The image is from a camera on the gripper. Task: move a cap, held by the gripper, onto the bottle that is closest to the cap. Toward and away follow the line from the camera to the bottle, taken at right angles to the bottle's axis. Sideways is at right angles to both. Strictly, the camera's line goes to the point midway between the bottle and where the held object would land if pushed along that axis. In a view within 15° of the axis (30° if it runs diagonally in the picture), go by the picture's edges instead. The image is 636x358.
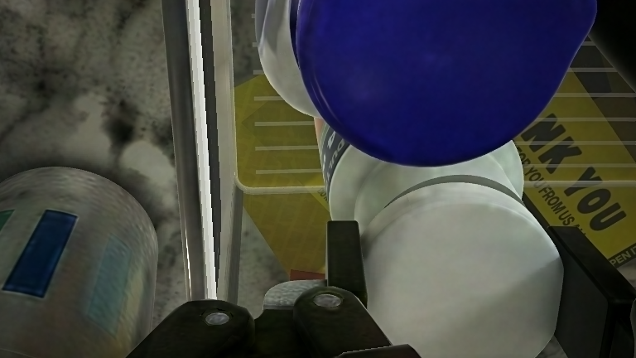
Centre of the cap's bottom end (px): [450, 277]
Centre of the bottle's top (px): [449, 250]
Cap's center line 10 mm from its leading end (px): [458, 298]
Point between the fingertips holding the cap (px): [446, 258]
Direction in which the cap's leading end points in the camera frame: [0.01, -0.33, 0.95]
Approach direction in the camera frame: [-0.07, -0.50, 0.86]
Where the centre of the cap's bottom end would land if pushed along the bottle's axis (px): [444, 260]
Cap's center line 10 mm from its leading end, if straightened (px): [461, 306]
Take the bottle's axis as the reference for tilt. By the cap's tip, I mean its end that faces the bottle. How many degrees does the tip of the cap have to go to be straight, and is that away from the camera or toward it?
12°, toward the camera
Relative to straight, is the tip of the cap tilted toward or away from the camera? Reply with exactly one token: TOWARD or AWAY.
AWAY
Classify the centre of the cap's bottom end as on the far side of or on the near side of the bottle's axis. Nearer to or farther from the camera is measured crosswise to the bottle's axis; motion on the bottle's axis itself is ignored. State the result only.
Far side
